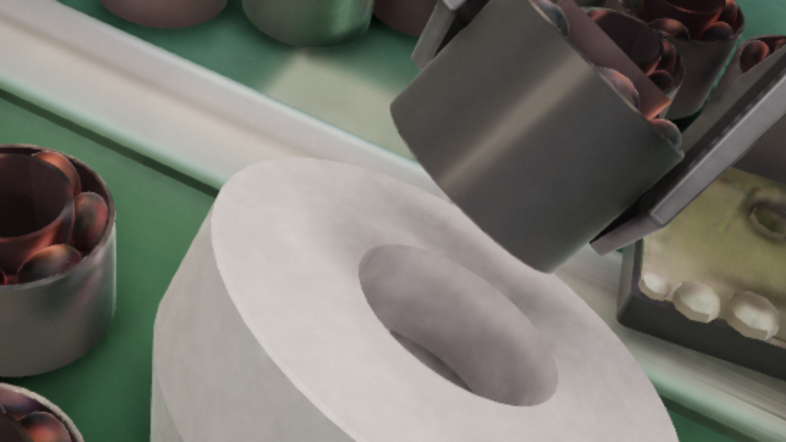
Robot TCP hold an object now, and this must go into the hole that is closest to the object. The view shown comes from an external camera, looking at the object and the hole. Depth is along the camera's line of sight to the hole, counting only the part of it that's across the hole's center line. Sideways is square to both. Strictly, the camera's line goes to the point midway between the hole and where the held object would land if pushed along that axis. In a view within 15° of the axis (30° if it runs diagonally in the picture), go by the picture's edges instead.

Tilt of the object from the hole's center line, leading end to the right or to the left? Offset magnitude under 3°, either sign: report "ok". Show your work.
Leading end at [472, 187]
30 mm back along its center line: [590, 75]
If it were straight, that would be at [562, 55]
The difference has a component of 32.9 px to the right
At about 5.53 px/mm, that's 32.9 / 5.53 = 5.9 mm
Its rear end leans asin(5.9 / 30) = 11° that way, so its leading end points to the left
=> left
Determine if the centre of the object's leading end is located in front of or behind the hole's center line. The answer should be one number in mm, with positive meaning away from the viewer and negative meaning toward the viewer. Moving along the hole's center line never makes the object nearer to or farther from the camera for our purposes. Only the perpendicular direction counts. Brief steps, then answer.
Leading end at [472, 187], hole at [460, 320]
Gap along the axis ≈ 22.2 mm
Pushed straight in, it lands at [414, 273]
Its miss has a component of 11.5 px away from the viewer
Scale that way ≈ 2.18 px/mm
Offset = 11.5 / 2.18 = 5.3 mm
=> +5.3
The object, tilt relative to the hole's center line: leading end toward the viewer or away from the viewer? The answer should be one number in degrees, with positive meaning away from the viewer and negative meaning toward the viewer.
-9
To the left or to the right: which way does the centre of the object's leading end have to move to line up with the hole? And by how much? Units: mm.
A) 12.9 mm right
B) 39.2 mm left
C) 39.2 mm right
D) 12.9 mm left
A
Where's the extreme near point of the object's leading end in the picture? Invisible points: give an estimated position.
[457, 208]
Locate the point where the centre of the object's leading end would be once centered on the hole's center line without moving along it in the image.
[523, 233]
